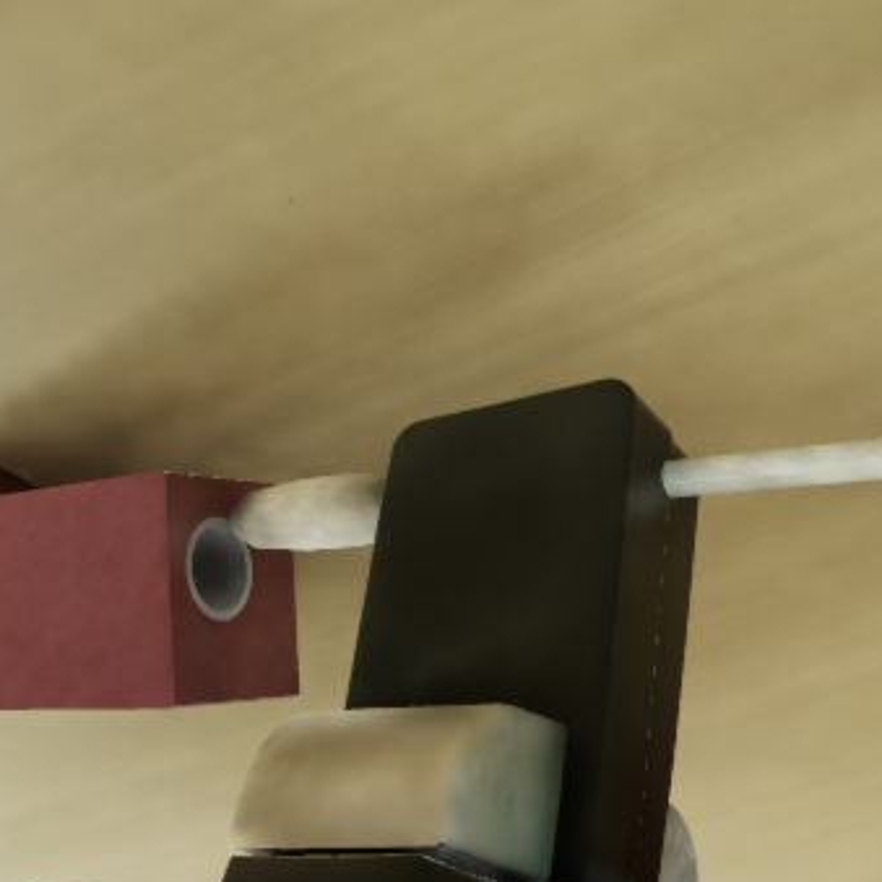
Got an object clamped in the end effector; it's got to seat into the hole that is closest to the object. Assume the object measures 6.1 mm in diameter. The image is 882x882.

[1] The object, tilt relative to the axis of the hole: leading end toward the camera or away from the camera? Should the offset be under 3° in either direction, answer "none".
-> away
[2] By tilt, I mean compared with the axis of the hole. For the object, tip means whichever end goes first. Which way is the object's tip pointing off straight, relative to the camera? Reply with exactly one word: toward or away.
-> away
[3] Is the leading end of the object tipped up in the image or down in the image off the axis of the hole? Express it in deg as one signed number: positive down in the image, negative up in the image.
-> -1
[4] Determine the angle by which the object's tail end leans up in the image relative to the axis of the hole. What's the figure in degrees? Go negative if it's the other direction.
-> -1
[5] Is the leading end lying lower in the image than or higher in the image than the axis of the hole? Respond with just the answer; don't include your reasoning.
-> higher
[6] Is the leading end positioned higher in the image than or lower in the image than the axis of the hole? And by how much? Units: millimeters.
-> 4.1 mm higher
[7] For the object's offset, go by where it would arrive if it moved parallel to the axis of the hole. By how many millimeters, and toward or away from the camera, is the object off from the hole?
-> 2.5 mm away from the camera.
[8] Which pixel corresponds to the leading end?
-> [238, 521]
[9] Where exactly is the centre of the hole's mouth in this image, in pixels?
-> [219, 568]
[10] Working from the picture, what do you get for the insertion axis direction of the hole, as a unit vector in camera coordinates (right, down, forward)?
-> [-0.84, 0.09, 0.54]
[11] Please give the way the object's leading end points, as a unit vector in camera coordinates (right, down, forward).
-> [-0.78, 0.07, 0.62]
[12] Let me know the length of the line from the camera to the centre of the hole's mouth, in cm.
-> 12.9 cm
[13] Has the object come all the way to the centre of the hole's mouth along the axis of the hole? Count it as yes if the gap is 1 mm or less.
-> yes
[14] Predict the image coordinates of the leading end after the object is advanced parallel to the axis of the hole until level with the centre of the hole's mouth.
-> [232, 521]
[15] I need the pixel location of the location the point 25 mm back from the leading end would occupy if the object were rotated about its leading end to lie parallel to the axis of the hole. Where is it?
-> [478, 493]
